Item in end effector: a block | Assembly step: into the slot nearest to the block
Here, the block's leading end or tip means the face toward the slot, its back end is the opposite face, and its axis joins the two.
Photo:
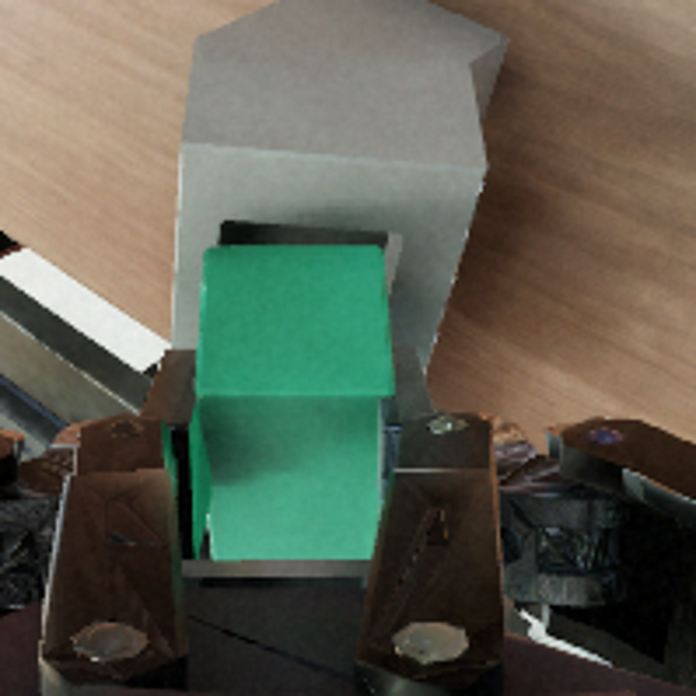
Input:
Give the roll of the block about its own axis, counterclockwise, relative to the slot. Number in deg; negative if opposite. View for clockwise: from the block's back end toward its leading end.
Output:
6

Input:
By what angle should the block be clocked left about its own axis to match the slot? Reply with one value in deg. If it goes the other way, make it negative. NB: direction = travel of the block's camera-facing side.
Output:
-6

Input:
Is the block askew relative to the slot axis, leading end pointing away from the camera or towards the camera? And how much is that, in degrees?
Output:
towards, 1°

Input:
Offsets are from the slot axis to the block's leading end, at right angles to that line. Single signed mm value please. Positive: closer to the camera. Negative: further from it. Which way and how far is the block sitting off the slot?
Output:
1.8

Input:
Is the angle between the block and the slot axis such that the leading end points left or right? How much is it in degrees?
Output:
left, 1°
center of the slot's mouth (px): (292, 345)
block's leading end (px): (293, 357)
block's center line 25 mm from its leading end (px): (292, 480)
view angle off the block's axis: 53°
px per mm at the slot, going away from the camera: 3.5
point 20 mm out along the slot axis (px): (290, 438)
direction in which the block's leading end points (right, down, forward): [0.03, -0.64, 0.77]
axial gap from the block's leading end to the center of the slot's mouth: 4.2 mm
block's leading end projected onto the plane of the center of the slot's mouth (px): (293, 339)
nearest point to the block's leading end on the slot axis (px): (291, 364)
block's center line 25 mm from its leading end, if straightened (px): (290, 479)
